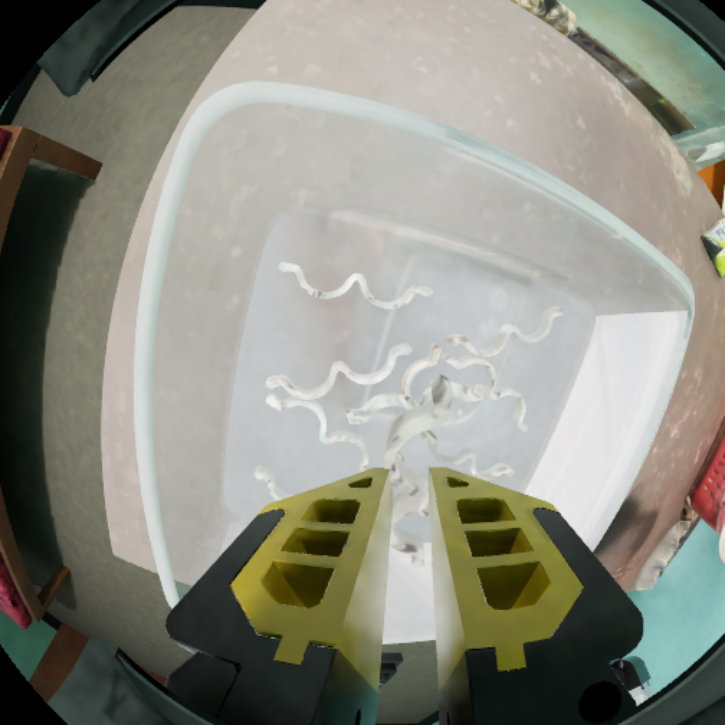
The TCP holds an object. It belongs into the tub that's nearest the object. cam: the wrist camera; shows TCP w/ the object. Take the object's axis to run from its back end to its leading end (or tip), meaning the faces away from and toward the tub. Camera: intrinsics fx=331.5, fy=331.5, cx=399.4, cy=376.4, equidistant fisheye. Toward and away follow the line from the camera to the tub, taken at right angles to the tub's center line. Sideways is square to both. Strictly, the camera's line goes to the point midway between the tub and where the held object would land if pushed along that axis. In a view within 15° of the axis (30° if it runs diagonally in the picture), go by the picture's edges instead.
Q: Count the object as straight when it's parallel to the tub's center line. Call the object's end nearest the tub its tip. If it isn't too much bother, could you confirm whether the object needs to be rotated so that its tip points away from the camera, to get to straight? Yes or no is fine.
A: Yes
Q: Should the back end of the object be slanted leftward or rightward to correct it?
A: It should be slanted rightward.
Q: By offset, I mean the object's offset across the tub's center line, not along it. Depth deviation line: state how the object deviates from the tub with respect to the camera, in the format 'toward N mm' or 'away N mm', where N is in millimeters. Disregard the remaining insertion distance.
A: toward 19.9 mm
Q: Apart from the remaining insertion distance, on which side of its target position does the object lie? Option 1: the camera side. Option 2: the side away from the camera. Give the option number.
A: 1
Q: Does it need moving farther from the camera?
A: Yes.
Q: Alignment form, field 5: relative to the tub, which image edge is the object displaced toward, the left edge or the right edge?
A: Left edge
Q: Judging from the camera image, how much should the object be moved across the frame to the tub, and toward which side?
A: 15.7 mm toward the right
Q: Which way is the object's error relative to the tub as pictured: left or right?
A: Left
